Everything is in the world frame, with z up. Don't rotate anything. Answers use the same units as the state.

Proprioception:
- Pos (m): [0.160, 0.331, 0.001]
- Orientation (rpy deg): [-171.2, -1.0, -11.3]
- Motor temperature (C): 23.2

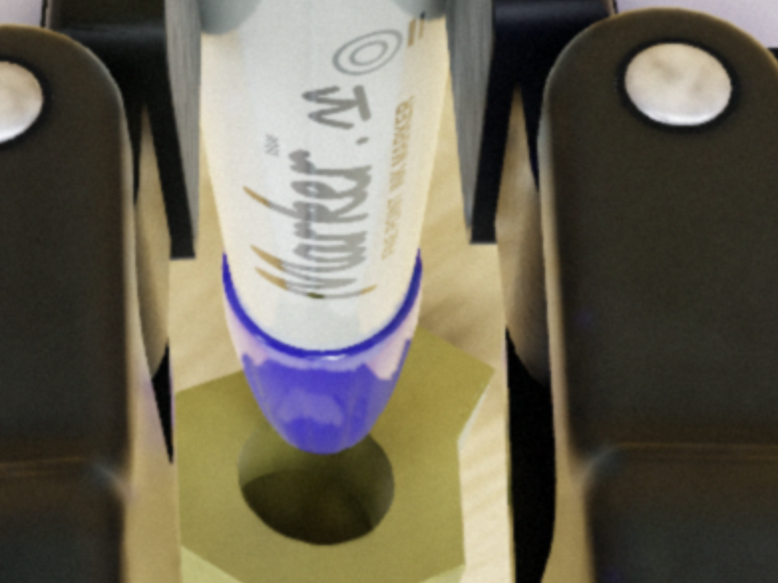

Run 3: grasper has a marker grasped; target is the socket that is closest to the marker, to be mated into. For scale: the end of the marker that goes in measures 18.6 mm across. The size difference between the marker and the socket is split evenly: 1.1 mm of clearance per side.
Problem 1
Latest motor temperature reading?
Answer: 23.2 C
